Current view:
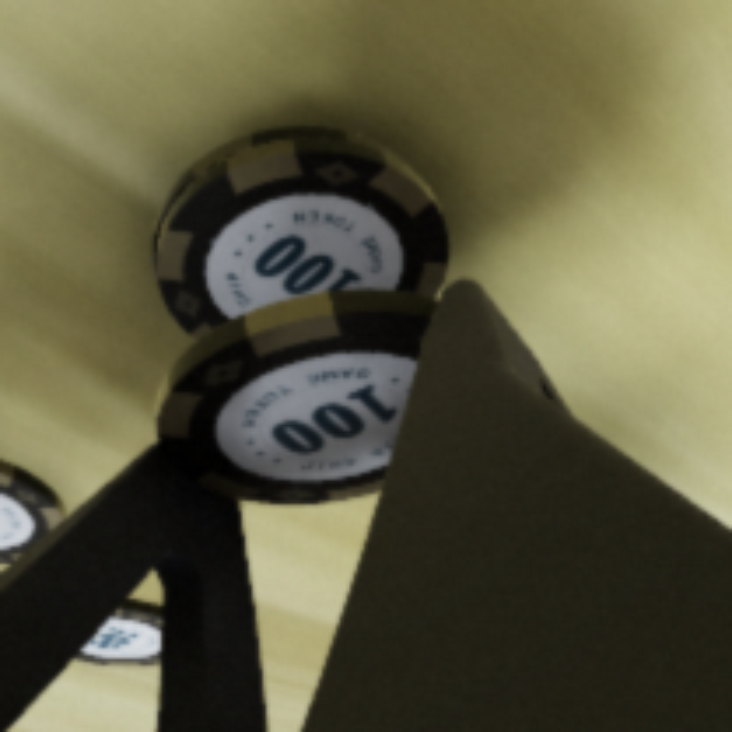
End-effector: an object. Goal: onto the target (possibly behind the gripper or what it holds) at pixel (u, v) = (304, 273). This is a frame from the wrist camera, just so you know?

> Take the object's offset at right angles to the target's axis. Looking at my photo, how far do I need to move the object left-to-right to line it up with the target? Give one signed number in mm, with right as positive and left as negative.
-1 mm
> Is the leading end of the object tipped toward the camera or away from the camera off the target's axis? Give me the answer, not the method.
Toward
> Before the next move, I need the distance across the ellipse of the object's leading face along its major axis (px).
344 px
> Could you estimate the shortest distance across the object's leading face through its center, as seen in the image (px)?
189 px
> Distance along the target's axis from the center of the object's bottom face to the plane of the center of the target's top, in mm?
22 mm
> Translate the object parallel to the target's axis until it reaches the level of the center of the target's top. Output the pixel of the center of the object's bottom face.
(311, 274)
